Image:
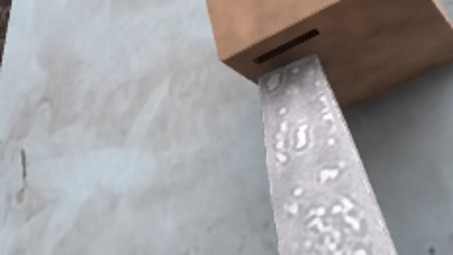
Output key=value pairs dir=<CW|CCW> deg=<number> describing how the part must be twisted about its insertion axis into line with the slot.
dir=CCW deg=9
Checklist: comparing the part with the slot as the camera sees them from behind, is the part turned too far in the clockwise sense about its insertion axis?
Yes
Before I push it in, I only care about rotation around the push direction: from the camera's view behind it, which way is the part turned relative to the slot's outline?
Clockwise
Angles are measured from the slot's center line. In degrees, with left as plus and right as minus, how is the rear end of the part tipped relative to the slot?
+2°
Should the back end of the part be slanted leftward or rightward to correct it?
It should be slanted rightward.
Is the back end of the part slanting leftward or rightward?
It slants leftward.
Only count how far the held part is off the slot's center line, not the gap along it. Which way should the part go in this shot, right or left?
It should go right.
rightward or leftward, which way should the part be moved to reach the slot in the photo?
rightward
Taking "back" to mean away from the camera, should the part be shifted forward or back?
forward
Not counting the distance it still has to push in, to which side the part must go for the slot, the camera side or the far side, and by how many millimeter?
To the camera side, 7.3 mm.
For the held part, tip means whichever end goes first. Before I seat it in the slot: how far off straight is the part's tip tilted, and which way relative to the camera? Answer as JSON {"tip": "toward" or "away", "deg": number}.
{"tip": "away", "deg": 21}
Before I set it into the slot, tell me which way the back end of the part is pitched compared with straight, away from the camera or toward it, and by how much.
Toward the camera by 21°
